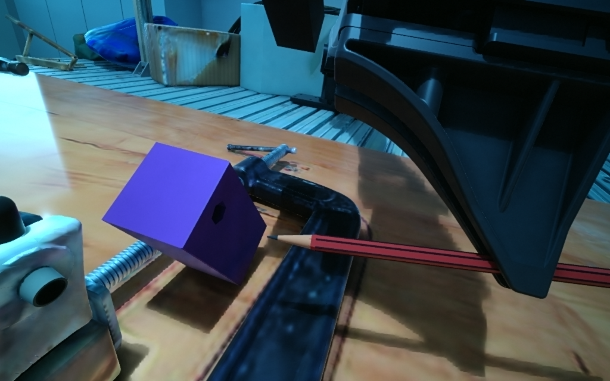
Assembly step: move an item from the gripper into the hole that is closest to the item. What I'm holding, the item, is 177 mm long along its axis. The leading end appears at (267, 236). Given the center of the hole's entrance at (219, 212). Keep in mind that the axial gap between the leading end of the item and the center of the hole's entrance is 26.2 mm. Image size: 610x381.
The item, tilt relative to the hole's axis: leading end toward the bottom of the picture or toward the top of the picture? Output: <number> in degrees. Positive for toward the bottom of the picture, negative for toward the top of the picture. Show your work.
Leading end at (267, 236)
50 mm back along its center line: (380, 250)
If it were straight, that would be at (378, 272)
The difference has a component of 21.8 px toward the top of the picture
At about 2.43 px/mm, that's 21.8 / 2.43 = 9.0 mm
Its rear end leans asin(9.0 / 50) = 10° that way, so its leading end points toward the bottom of the picture
Answer: +10
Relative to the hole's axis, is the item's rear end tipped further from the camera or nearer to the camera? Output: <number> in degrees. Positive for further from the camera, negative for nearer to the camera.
+5
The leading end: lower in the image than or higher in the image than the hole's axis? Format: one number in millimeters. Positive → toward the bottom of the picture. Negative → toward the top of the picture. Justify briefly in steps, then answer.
Leading end at (267, 236), hole at (219, 212)
Gap along the axis ≈ 26.2 mm
Pushed straight in, it lands at (216, 220)
Its miss has a component of 8.1 px toward the bottom of the picture
Scale that way ≈ 2.16 px/mm
Offset = 8.1 / 2.16 = 3.7 mm
Answer: +3.7
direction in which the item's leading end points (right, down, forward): [-0.99, -0.10, 0.12]
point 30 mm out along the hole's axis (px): (277, 230)
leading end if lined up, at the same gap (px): (269, 228)
